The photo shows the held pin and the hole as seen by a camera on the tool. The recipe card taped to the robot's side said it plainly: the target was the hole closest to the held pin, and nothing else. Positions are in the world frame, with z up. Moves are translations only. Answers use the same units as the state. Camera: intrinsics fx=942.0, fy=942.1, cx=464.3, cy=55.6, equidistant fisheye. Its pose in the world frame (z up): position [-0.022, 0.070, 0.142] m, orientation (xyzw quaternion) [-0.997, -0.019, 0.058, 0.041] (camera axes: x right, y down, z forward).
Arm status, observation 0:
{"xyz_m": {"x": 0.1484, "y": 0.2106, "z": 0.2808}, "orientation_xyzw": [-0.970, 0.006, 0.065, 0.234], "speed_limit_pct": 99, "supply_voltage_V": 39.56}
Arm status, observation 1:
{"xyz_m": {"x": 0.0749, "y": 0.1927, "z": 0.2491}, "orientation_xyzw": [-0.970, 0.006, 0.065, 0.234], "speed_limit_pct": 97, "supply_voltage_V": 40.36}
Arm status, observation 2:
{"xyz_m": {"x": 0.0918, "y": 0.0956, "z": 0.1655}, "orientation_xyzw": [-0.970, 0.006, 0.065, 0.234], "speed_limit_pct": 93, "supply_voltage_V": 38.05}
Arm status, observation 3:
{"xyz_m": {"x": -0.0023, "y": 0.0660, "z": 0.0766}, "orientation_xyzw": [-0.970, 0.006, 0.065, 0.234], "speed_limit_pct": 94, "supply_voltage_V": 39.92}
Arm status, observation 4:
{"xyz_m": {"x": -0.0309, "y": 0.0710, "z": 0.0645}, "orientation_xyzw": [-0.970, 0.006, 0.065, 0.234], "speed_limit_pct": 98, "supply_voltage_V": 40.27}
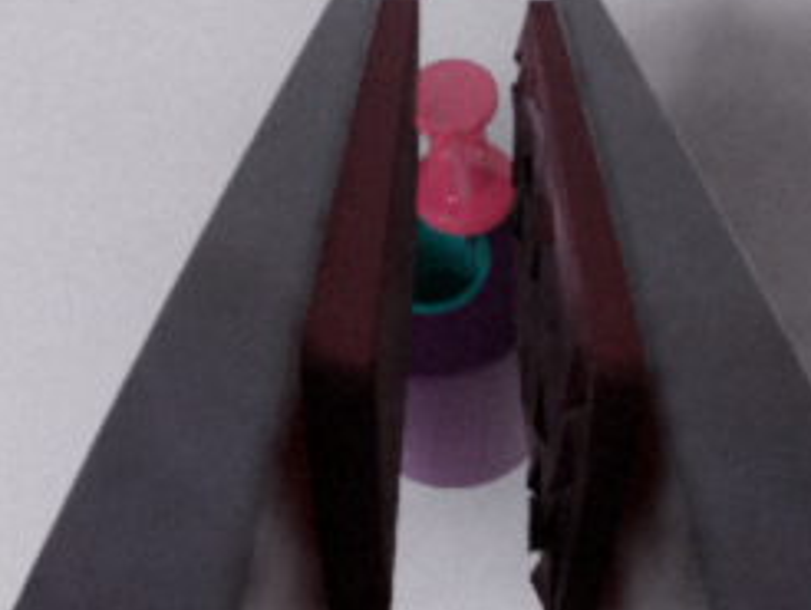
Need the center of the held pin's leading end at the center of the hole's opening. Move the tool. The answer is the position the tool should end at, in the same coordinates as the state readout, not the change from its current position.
{"x": -0.0351, "y": 0.0701, "z": 0.0636}
